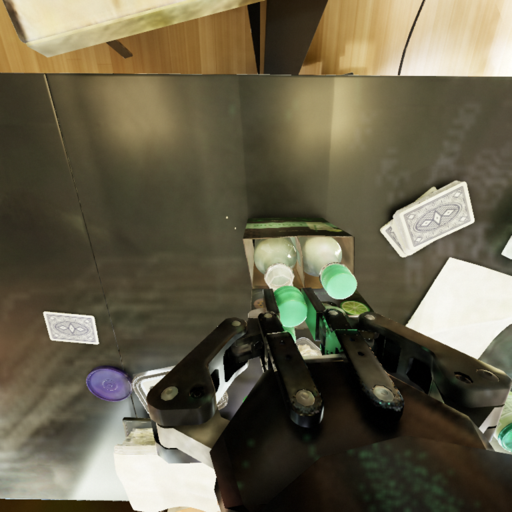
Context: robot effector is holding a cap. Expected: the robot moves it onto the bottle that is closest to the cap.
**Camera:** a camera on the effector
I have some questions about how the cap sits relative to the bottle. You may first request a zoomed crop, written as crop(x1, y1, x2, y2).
crop(240, 250, 340, 350)
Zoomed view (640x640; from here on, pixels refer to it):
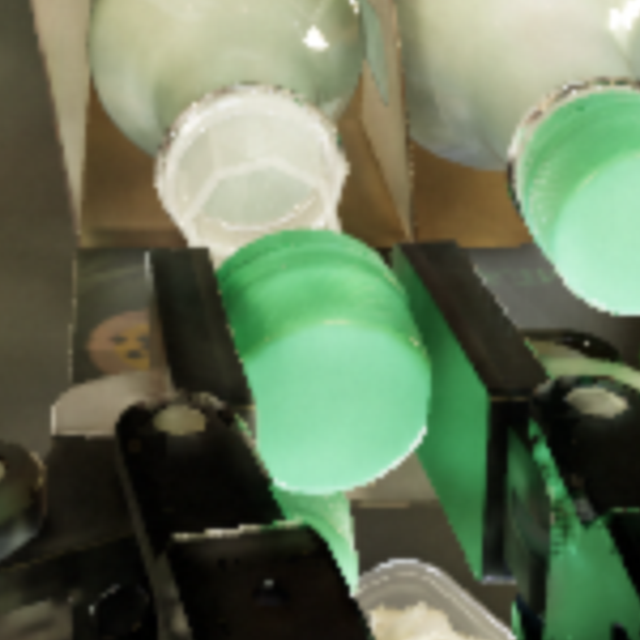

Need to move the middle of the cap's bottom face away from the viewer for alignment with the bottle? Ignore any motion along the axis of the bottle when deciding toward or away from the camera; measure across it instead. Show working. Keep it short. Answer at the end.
Leading end at (297, 314), bottle at (261, 228)
Gap along the axis ≈ 13.3 mm
Pushed straight on, it lands at (285, 260)
Its miss has a component of 35.4 px away from the viewer
Scale that way ≈ 6.76 px/mm
Offset = 35.4 / 6.76 = 5.2 mm
Answer: no

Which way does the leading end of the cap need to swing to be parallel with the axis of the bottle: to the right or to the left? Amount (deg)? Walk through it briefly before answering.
Leading end at (297, 314)
10 mm back along its center line: (312, 364)
If it were straight, that would be at (307, 360)
The difference has a component of 4.1 px to the right
At about 8.66 px/mm, that's 4.1 / 8.66 = 0.5 mm
Its tail end leans asin(0.5 / 10) = 3° that way, so its leading end points to the left
Answer: right, 3°

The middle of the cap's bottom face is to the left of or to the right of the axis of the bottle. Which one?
right

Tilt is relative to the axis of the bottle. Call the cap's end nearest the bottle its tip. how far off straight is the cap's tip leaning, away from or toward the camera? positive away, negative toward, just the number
-5°

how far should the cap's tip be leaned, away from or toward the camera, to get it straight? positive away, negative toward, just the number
+5°

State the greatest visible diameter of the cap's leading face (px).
205 px

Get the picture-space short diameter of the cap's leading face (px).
166 px

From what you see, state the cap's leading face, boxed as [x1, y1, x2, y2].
[195, 227, 398, 396]

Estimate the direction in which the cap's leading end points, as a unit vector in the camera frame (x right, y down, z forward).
[-0.05, -0.41, 0.91]

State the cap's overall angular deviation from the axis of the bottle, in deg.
5°
